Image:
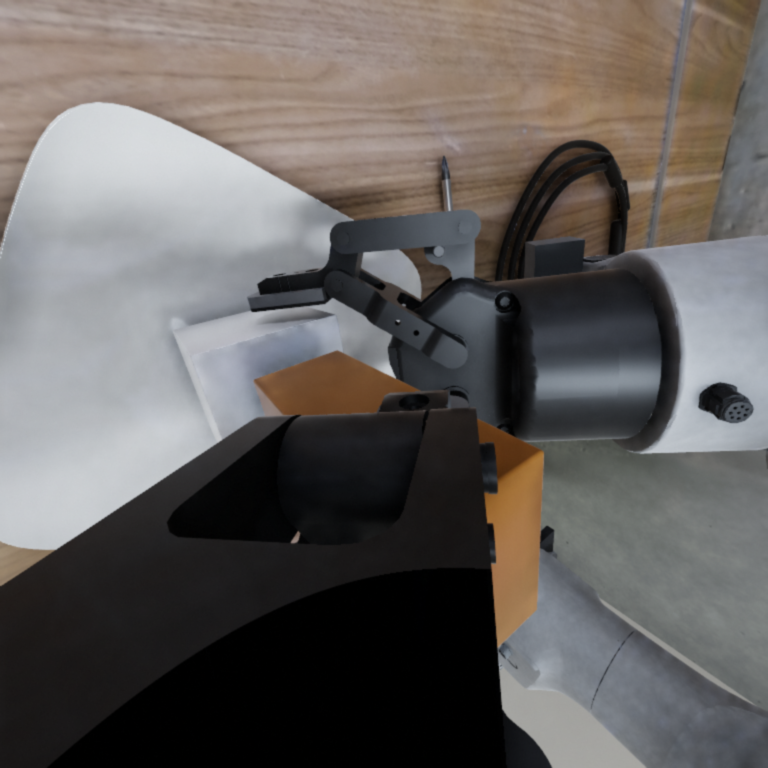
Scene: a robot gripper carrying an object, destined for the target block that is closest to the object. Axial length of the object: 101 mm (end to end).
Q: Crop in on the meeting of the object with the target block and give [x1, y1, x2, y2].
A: [80, 240, 420, 580]
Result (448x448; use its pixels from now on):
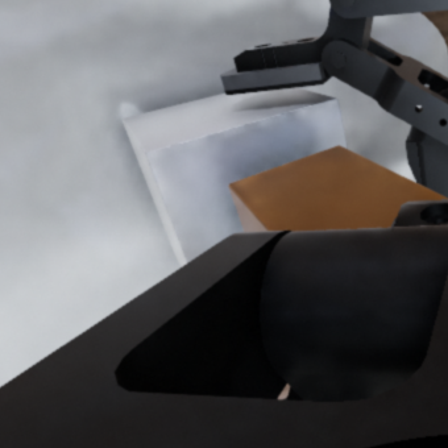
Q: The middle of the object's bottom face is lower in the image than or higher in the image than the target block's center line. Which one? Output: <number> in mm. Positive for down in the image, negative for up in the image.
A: +5.1
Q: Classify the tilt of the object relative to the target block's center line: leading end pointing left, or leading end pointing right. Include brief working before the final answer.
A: Leading end at (307, 236)
10 mm back along its center line: (319, 248)
If it were straight, that would be at (320, 247)
The difference has a component of 1.2 px left
At about 2.98 px/mm, that's 1.2 / 2.98 = 0.4 mm
Its tail end leans asin(0.4 / 10) = 2° that way, so its leading end points right
=> Right
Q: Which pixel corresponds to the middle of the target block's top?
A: (275, 209)
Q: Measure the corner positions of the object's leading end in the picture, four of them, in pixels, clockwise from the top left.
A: (226, 183), (339, 144), (369, 277), (275, 325)
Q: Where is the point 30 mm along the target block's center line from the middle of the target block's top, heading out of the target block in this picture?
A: (311, 238)
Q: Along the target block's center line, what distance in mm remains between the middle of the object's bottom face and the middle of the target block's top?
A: 17.4 mm
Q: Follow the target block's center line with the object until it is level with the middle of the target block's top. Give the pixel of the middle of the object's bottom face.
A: (287, 219)
